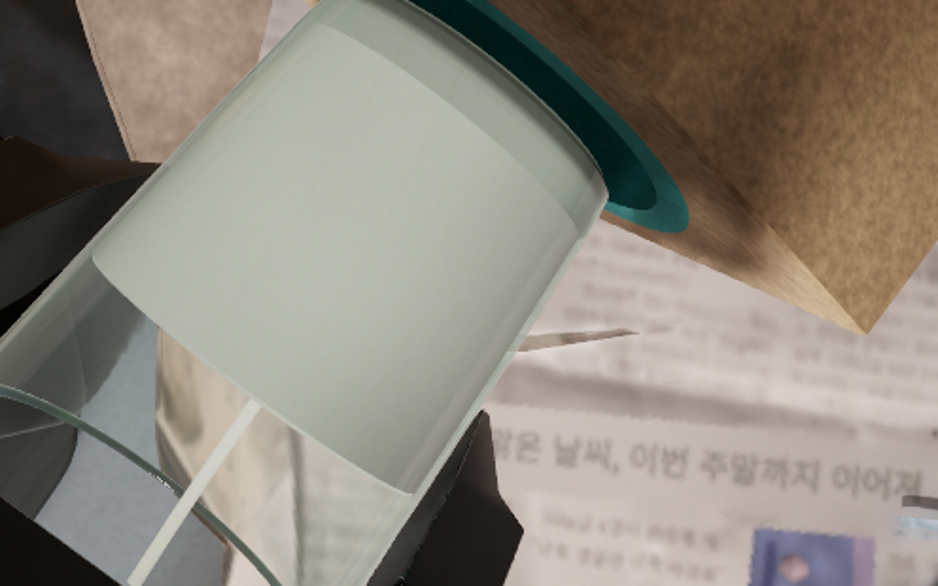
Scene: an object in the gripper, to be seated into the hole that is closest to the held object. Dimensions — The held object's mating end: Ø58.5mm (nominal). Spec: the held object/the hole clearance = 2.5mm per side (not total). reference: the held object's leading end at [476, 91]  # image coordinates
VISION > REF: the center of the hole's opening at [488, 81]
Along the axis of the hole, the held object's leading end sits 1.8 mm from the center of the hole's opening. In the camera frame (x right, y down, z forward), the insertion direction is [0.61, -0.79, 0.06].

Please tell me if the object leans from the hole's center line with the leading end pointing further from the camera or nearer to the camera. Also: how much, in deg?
0°
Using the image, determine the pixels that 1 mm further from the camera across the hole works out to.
1.3
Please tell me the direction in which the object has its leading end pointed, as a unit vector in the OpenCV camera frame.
[0.61, -0.79, 0.06]
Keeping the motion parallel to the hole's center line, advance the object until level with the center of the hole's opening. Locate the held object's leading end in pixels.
[483, 82]
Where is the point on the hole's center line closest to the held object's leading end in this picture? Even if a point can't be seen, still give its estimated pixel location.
[481, 90]
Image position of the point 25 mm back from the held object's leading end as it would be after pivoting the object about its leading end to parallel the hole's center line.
[377, 218]
